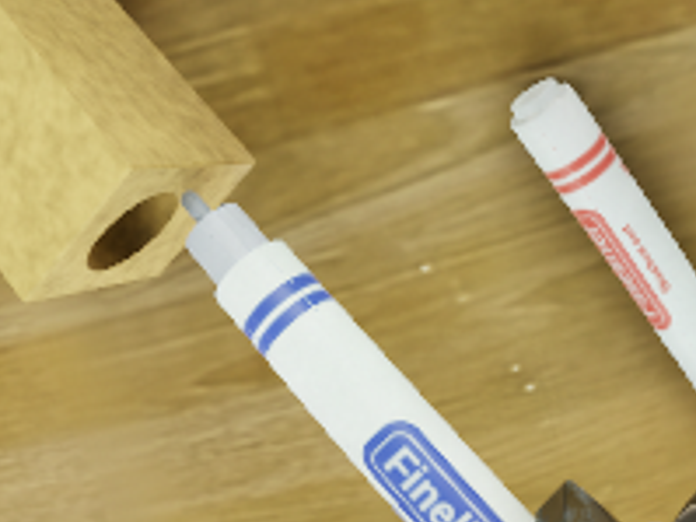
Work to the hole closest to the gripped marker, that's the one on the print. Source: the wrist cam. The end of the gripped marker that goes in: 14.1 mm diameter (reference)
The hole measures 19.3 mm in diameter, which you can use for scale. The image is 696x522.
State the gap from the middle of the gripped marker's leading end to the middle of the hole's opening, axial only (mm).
0.9 mm
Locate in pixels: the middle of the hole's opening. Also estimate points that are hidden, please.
[133, 232]
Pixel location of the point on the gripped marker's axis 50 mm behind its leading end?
[381, 422]
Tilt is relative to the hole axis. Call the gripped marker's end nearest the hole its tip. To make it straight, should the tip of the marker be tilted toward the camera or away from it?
The tip should be tilted 5° toward the camera.
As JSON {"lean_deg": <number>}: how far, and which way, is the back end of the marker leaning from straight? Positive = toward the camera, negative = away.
{"lean_deg": 5}
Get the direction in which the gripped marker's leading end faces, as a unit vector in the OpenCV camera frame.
[-0.65, -0.68, 0.33]
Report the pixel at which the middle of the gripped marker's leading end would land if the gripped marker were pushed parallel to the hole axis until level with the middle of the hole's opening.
[181, 189]
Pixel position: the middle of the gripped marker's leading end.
[184, 193]
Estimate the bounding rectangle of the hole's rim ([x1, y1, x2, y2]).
[86, 191, 178, 271]
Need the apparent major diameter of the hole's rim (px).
115 px
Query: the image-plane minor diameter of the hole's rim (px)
40 px
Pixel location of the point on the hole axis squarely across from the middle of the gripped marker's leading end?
[136, 236]
